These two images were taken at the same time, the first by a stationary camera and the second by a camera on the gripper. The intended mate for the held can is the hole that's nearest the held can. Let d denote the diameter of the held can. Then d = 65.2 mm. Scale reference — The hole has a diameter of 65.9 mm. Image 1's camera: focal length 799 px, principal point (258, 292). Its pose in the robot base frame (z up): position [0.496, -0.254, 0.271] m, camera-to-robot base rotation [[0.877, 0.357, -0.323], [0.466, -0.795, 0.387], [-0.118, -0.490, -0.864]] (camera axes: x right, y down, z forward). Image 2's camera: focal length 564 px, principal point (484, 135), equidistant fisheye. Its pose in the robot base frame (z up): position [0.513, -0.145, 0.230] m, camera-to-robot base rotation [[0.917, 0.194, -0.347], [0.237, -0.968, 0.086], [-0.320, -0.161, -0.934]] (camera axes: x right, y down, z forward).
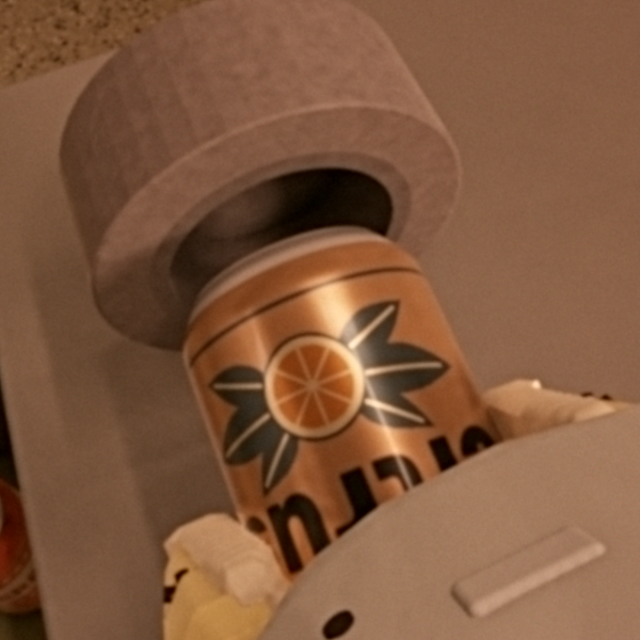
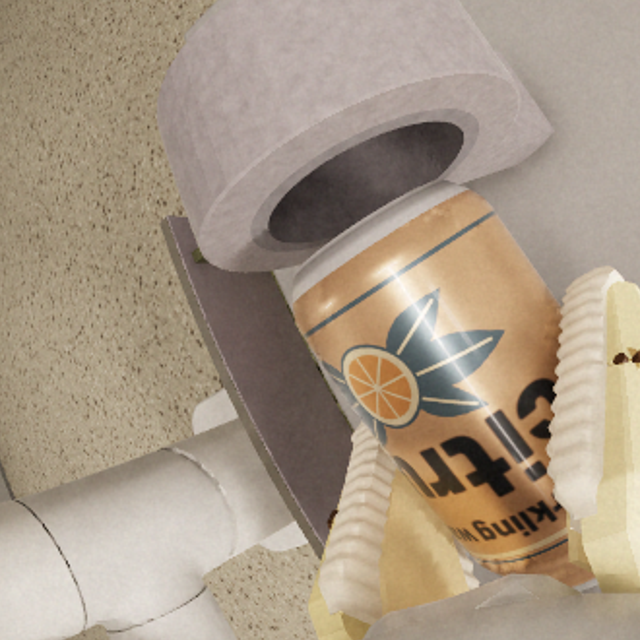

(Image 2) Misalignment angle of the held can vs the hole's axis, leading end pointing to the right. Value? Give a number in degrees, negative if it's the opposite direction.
-5

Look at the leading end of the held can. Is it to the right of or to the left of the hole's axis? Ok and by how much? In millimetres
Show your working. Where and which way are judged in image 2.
Leading end at (369, 228), hole at (369, 188)
Gap along the axis ≈ 12.6 mm
Pushed straight in, it lands at (350, 192)
Its miss has a component of 18.7 px to the left
Scale that way ≈ 3.34 px/mm
Offset = 18.7 / 3.34 = 5.6 mm
Answer: left, 5.6 mm

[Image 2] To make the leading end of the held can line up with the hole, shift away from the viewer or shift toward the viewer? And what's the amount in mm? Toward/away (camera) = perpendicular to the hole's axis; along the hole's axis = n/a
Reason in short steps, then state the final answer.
Image 2: leading end at (369, 228), hole at (369, 188)
Image 1: leading end at (286, 278), hole at (283, 250)
Let g be the gap along the axis, d the offset away from image 2's camera, and s the offset to the right in image 2
s ≈ -5.6 mm
In image 2 it looks 10.3 mm out along the axis: 0.94 g + 0.33 d + 0.01 s = 10.3
In image 1 it looks -2.3 mm across the axis (right is positive): -0.54 d + 0.84 s = -2.3
Solving: g = 12.6 mm, d = -4.5 mm
Answer: away, 4.5 mm

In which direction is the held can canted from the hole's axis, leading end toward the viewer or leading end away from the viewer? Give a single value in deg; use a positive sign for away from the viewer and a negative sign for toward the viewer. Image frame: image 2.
-9

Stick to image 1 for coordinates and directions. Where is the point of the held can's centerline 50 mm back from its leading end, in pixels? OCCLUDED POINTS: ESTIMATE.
(360, 457)

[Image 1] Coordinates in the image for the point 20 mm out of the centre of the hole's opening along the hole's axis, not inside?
(308, 308)

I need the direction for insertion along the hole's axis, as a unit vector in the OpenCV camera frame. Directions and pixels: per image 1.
[-0.32, -0.80, 0.50]

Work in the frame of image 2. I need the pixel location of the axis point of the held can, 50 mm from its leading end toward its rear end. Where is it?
(468, 372)

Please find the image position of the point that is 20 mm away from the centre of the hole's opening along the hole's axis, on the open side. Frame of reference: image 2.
(400, 245)

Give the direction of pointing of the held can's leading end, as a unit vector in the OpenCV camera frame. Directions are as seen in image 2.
[-0.57, -0.81, 0.14]

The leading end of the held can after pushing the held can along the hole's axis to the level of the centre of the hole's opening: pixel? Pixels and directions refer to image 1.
(270, 241)
